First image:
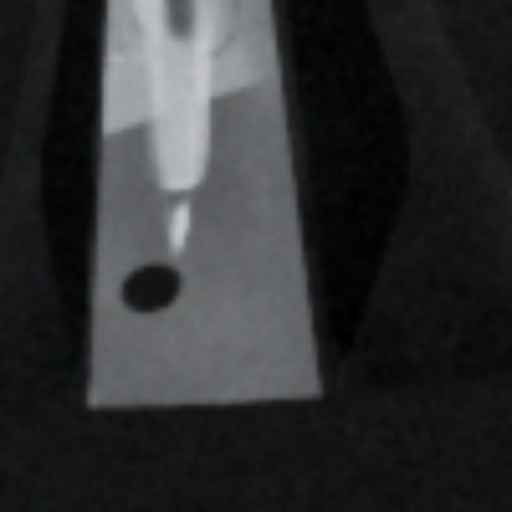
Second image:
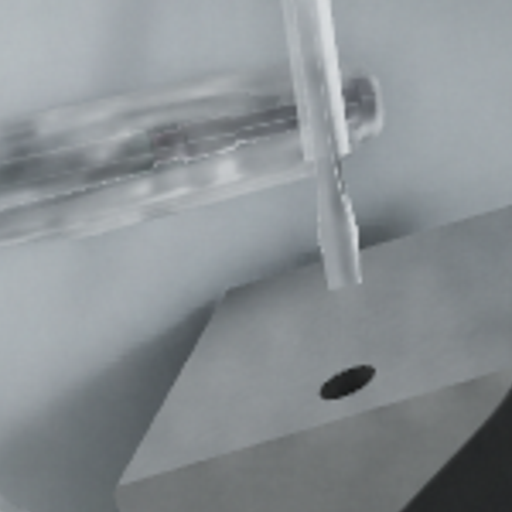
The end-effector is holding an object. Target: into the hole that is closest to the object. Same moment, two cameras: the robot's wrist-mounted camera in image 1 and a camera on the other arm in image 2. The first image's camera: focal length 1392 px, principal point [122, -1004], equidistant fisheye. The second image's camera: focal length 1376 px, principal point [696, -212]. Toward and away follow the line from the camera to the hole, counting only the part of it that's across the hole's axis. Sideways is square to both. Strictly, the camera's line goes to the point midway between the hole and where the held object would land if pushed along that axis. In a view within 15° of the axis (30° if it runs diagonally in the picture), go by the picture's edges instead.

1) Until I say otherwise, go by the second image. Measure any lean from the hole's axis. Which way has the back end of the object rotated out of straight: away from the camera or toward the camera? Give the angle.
Away from the camera, 17°
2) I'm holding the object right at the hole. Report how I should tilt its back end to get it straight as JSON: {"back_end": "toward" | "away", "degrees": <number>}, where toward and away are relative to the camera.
{"back_end": "toward", "degrees": 17}
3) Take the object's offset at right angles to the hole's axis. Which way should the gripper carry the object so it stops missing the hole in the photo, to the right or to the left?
It should carry it to the left.
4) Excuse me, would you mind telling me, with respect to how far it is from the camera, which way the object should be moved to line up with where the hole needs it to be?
Nearer the camera
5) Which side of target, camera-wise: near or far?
Far.
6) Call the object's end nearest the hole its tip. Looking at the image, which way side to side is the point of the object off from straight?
Left
